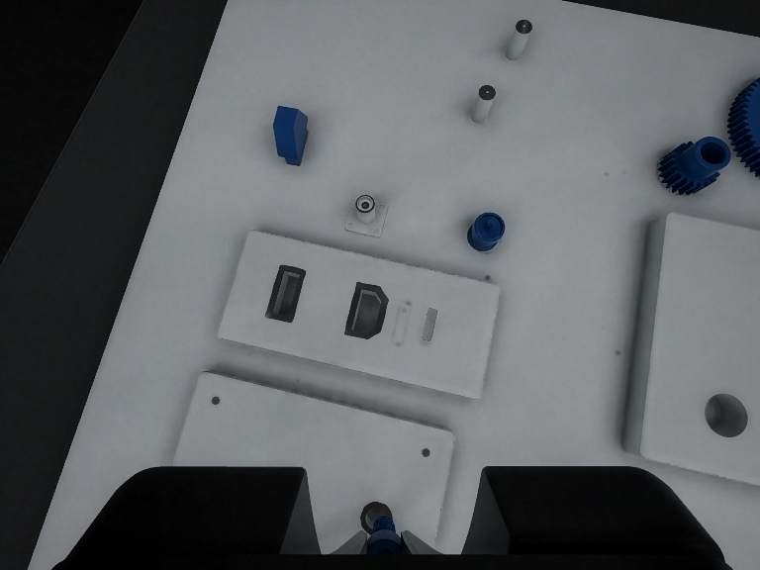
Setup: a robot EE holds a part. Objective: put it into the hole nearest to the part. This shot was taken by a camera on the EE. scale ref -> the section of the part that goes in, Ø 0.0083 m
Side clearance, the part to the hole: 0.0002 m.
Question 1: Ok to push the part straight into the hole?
Not yet. Shift the part 3 mm left. Then push it straight in.
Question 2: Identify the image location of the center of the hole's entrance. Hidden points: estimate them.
(376, 518)
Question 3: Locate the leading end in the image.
(384, 527)
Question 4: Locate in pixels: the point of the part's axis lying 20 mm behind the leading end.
(384, 549)
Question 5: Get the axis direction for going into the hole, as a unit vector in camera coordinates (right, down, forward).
[0.01, 0.19, 0.98]
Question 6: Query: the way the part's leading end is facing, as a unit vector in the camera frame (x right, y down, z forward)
[0.00, 0.19, 0.98]
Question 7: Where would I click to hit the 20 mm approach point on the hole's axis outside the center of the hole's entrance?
(375, 538)
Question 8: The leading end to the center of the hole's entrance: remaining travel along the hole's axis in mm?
10 mm
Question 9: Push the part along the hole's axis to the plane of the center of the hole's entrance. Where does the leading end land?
(384, 518)
